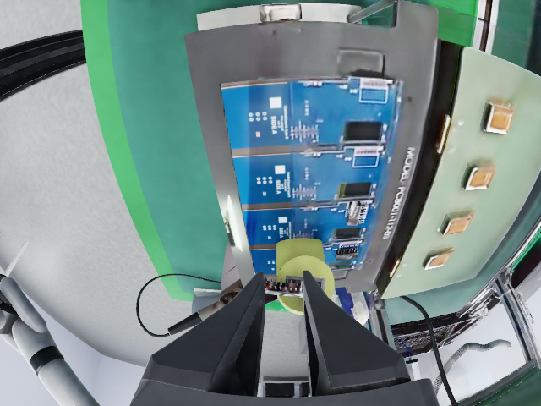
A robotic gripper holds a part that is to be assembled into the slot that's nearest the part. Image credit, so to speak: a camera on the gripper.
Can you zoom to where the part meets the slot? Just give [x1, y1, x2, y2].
[240, 210, 380, 350]
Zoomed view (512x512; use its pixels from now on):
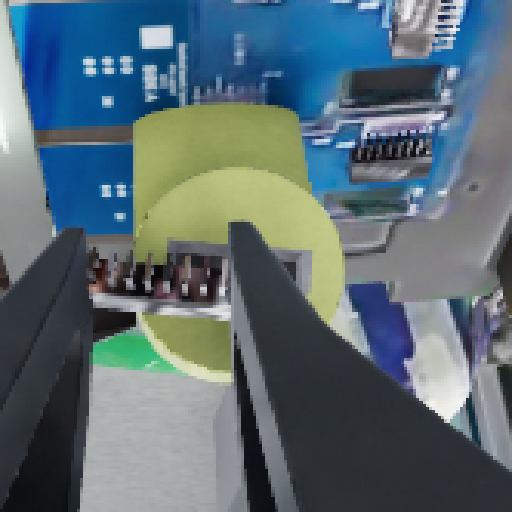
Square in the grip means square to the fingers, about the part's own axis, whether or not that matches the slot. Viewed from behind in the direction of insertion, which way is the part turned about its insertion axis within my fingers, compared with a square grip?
Clockwise
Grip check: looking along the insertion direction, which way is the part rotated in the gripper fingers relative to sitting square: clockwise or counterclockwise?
Clockwise
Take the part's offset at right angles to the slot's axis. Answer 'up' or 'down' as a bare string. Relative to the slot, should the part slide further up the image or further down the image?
up
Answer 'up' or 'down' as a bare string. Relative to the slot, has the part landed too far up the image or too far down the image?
down
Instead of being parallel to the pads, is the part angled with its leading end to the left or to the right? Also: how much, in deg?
1° left
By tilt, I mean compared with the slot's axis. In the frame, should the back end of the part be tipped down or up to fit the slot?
down
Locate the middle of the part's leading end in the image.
(161, 298)
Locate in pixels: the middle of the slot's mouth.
(238, 267)
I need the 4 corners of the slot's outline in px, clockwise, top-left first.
(176, 242), (303, 252), (300, 291), (172, 281)
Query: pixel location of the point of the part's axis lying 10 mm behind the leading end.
(158, 278)
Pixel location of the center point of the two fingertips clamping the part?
(159, 257)
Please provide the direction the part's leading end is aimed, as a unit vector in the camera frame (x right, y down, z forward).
[0.09, 0.59, 0.80]
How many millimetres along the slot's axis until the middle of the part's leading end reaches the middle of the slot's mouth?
Unclear from nearly end-on: roughly 13 to 30 mm. A side view would help.
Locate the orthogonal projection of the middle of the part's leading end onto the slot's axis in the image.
(251, 231)
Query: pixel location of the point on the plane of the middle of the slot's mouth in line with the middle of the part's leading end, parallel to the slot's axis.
(163, 323)
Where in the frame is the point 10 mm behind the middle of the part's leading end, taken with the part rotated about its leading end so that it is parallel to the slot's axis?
(160, 286)
